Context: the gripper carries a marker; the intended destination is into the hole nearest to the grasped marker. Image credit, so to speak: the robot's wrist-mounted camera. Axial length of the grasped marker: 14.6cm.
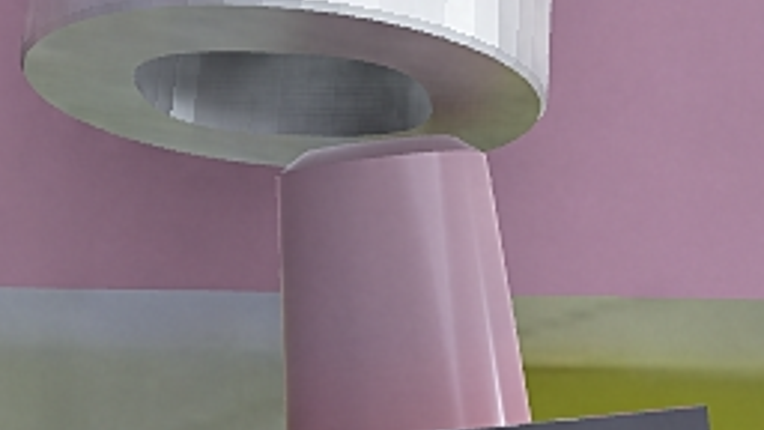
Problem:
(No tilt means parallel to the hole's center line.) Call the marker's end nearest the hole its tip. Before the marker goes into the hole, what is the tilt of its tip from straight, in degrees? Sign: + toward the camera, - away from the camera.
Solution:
+9°
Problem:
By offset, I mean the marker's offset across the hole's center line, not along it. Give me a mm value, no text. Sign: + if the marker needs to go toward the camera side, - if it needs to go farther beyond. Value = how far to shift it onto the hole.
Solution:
2.1
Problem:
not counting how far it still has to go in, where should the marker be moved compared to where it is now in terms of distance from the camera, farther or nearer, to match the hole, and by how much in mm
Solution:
nearer, 2.1 mm
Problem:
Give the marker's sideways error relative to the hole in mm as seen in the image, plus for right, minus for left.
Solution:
+7.6 mm
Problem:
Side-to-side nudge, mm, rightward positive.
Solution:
-7.6 mm
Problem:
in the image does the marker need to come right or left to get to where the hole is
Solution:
left
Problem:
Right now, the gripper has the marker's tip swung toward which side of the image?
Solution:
Left
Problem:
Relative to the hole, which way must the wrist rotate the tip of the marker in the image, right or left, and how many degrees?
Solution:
Right, 10 degrees
